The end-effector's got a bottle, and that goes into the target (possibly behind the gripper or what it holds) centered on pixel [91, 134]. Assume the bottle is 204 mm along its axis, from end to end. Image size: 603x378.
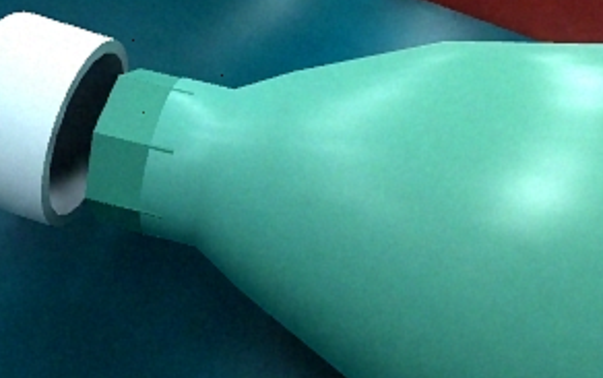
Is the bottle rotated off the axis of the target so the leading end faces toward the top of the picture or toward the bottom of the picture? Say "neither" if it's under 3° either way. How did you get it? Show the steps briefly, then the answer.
Leading end at (119, 144)
50 mm back along its center line: (433, 221)
If it were straight, that would be at (422, 240)
The difference has a component of 21.5 px toward the top of the picture
At about 6.49 px/mm, that's 21.5 / 6.49 = 3.3 mm
Its back end leans asin(3.3 / 50) = 4° that way, so its leading end points toward the bottom of the picture
=> down
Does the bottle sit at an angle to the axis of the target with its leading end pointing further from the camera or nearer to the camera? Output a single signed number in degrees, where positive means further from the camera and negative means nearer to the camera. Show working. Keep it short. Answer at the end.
Leading end at (119, 144)
50 mm back along its center line: (433, 221)
If it were straight, that would be at (422, 240)
The difference has a component of 5.9 px nearer to the camera
At about 2.53 px/mm, that's 5.9 / 2.53 = 2.3 mm
Its back end leans asin(2.3 / 50) = 3° that way, so its leading end points further from the camera
=> 3
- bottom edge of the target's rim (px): (63, 214)
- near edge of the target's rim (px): (60, 124)
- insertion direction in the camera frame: [-0.95, -0.30, 0.02]
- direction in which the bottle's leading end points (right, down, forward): [-0.97, -0.24, 0.06]
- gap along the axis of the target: 4.7 mm
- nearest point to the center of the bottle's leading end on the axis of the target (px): (119, 142)
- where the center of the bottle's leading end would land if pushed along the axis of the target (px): (91, 135)
